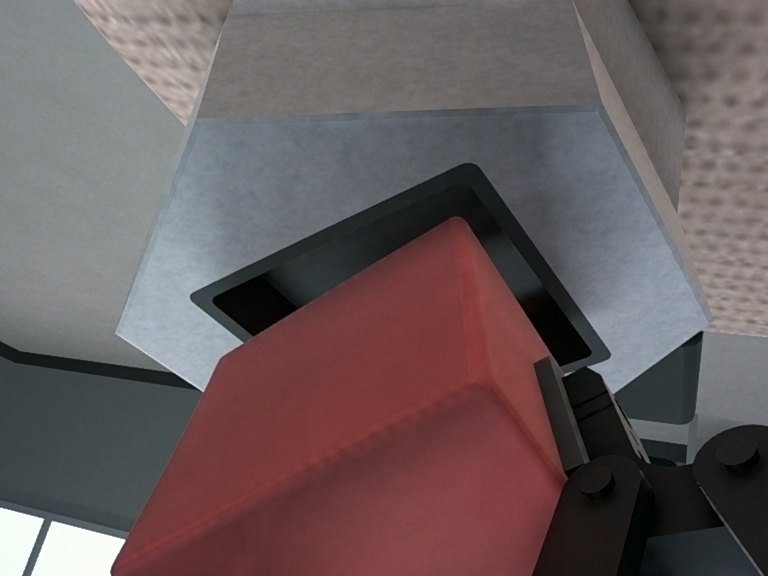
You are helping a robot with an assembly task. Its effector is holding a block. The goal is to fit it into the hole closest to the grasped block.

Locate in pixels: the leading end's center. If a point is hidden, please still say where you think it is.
x=411, y=397
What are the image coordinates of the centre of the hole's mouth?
x=407, y=328
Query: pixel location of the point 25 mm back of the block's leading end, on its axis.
x=410, y=458
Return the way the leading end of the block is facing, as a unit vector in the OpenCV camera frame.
[0.04, -0.41, 0.91]
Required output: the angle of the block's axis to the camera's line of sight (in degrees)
32.3
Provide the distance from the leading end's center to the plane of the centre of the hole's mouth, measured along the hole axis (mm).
21.1
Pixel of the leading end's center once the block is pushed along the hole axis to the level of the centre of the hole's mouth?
x=410, y=330
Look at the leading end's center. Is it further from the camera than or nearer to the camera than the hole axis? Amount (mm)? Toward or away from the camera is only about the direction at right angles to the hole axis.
0.6 mm further
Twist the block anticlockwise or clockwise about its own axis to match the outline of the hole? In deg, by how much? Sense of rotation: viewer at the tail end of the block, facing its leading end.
1.0° clockwise
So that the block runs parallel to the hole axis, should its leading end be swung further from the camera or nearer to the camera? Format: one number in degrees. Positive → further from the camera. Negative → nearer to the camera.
-25.3
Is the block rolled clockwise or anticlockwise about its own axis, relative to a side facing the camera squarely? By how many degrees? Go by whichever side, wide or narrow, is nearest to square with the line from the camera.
33.3° anticlockwise
